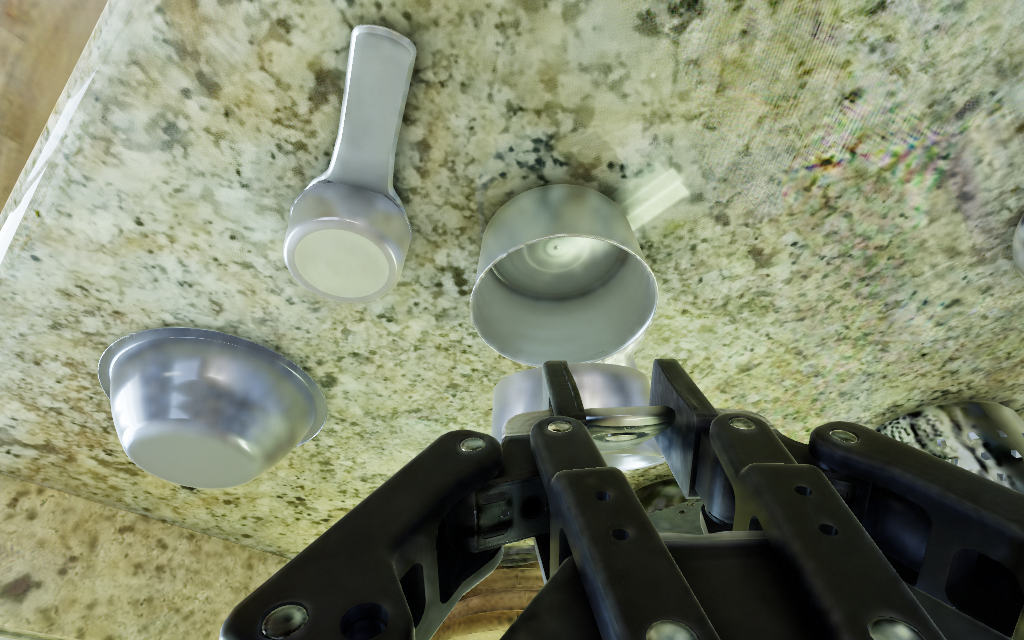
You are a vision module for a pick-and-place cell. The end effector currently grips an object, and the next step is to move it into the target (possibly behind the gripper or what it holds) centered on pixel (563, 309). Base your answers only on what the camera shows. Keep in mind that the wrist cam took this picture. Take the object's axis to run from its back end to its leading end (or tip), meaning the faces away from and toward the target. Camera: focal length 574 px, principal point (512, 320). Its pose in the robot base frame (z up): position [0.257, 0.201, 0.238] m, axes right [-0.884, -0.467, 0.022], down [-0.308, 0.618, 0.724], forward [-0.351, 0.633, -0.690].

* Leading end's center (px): (570, 383)
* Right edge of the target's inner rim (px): (656, 298)
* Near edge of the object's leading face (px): (566, 362)
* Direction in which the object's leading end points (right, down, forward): [-0.04, -0.93, 0.35]
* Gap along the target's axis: 35 mm
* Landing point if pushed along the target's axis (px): (563, 323)
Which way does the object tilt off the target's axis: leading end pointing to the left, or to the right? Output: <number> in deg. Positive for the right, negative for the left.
2
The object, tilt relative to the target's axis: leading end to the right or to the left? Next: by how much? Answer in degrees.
Right, 2 degrees
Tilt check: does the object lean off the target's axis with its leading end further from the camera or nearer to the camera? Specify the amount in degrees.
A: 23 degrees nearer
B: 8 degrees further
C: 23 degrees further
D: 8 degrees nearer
A
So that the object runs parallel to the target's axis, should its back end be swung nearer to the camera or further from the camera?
Nearer
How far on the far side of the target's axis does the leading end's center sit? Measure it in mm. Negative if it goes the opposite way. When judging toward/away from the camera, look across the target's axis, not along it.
9
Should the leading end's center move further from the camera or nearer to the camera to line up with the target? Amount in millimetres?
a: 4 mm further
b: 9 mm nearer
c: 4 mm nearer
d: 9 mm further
b
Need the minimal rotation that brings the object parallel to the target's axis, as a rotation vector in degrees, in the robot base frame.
[20, 12, 0]
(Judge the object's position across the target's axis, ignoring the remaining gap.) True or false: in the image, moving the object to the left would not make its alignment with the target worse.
False
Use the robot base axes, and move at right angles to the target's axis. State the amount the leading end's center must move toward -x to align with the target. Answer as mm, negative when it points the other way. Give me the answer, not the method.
-4
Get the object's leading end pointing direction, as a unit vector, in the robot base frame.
[0.20, -0.33, -0.92]
